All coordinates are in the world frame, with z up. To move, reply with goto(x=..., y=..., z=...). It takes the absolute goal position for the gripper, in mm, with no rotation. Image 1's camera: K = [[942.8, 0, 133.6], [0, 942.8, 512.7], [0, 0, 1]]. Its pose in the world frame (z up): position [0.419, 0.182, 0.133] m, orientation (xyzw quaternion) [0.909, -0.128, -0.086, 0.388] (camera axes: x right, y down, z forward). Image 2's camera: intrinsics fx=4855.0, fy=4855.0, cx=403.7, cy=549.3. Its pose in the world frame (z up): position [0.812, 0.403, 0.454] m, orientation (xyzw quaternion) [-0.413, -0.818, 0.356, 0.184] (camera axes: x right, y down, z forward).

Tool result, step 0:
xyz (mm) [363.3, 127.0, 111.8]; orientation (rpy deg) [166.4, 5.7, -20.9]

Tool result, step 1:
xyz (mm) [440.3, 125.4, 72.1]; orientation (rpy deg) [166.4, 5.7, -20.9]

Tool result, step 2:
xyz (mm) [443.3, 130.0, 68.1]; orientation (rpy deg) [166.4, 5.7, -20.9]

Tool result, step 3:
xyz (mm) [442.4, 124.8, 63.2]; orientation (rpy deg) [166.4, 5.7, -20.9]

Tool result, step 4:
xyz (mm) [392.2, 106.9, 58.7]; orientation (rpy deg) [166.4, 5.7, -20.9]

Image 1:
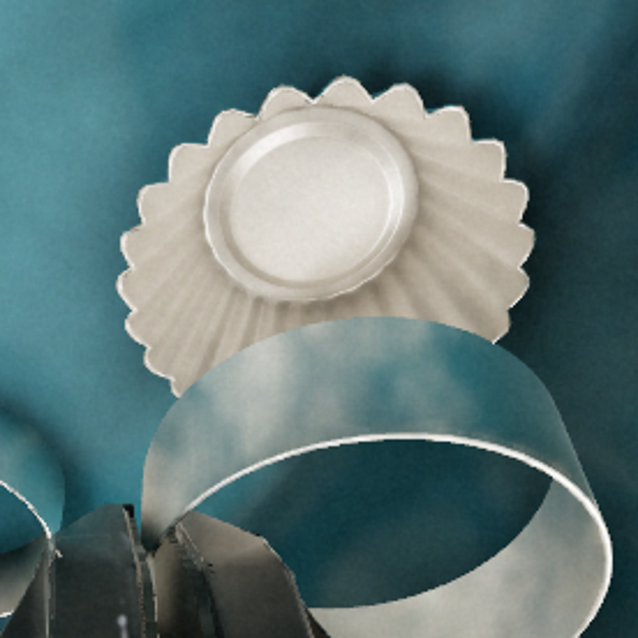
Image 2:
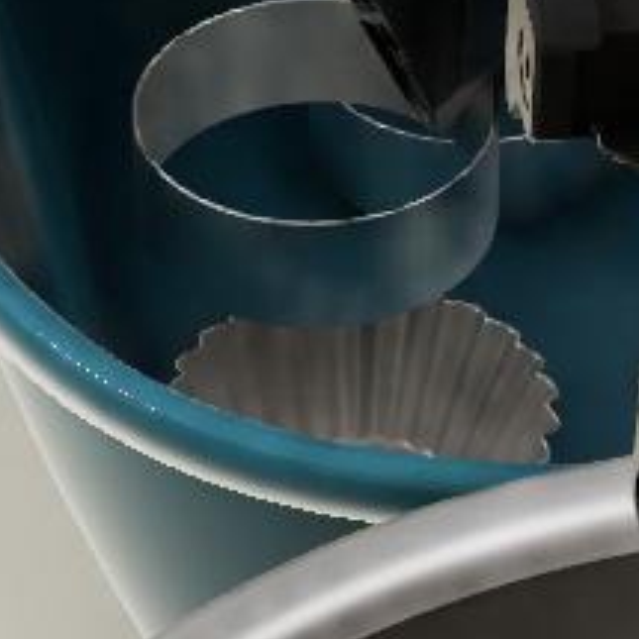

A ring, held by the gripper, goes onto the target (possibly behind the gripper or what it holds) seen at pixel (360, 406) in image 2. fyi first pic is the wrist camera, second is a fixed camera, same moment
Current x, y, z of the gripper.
[392.2, 106.9, 58.7]

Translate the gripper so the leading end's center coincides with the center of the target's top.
goto(x=392.7, y=114.3, z=29.0)

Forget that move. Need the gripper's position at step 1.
[440.3, 125.4, 72.1]
